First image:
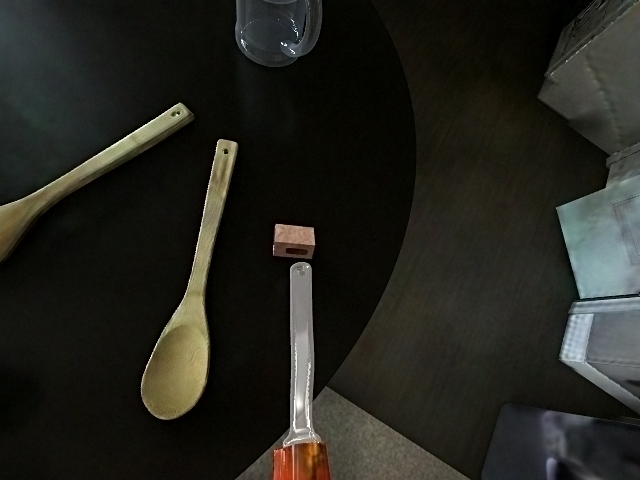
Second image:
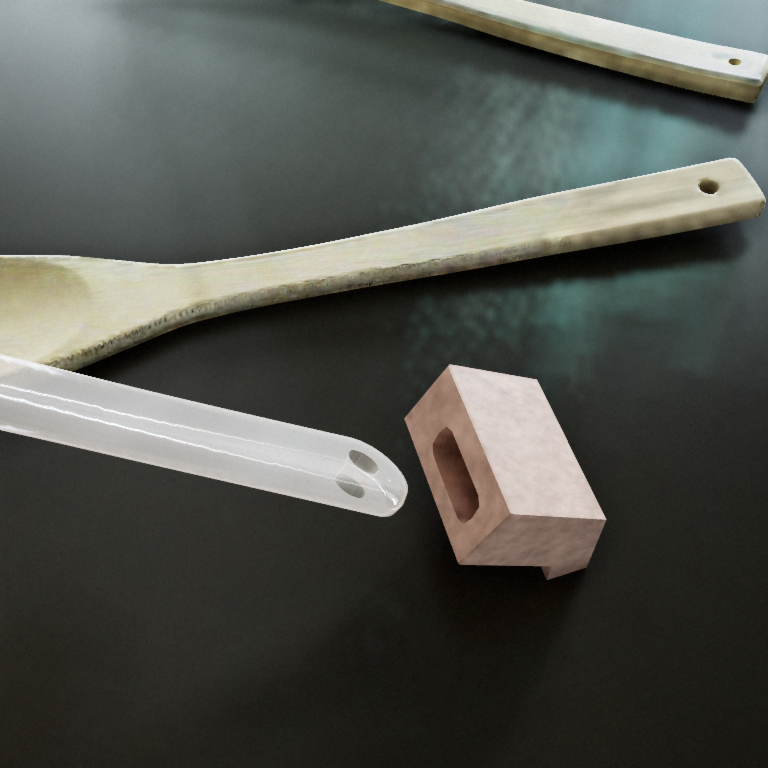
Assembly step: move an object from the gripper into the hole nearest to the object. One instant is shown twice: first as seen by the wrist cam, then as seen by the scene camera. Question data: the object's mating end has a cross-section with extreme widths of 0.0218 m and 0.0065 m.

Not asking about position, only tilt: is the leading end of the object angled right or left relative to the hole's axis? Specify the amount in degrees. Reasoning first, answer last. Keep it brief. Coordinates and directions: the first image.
Leading end at [300, 263]
50 mm back along its center line: [301, 298]
If it were straight, that would be at [302, 302]
The difference has a component of 0.3 px left
At about 1.1 px/mm, that's 0.3 / 1.1 = 0.3 mm
Its back end leans asin(0.3 / 50) = 0° that way
Answer: 0°

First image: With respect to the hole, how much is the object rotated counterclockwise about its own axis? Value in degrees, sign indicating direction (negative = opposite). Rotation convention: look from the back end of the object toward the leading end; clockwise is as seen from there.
16

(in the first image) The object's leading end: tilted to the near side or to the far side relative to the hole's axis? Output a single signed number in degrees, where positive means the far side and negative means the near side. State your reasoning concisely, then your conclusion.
Leading end at [300, 263]
50 mm back along its center line: [301, 298]
If it were straight, that would be at [302, 302]
The difference has a component of 4.4 px to the near side
At about 0.67 px/mm, that's 4.4 / 0.67 = 6.6 mm
Its back end leans asin(6.6 / 50) = 8° that way, so its leading end points to the far side
Answer: 8
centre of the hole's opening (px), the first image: [296, 251]
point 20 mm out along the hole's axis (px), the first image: [296, 264]
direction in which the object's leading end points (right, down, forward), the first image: [-0.07, -0.56, 0.83]
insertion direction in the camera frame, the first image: [-0.07, -0.66, 0.75]
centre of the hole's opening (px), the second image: [454, 474]
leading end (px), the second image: [398, 483]
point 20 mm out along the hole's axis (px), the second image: [385, 468]
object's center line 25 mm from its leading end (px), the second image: [307, 463]
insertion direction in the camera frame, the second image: [0.82, 0.12, 0.56]
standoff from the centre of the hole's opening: 18.0 mm
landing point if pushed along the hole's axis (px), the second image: [461, 487]
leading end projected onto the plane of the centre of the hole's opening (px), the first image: [300, 251]
